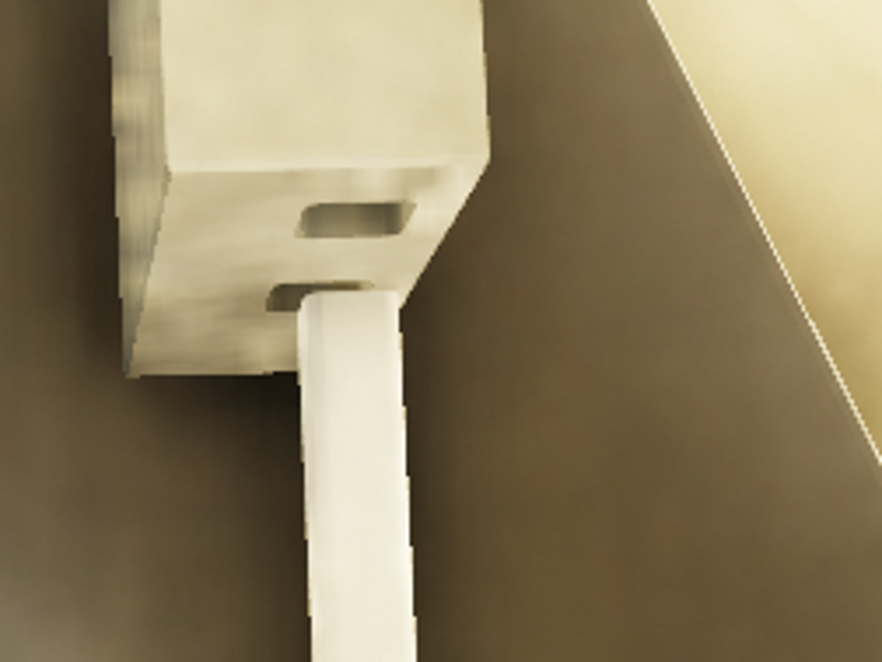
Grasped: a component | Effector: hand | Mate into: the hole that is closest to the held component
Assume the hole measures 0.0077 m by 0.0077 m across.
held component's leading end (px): (346, 305)
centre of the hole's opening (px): (317, 296)
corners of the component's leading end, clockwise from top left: (306, 292), (399, 290), (384, 317), (295, 319)
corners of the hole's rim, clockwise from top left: (273, 283), (376, 280), (360, 309), (262, 312)
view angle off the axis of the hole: 74°
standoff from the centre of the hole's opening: 1 mm
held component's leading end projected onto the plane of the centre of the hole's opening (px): (346, 295)
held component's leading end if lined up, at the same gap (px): (318, 306)
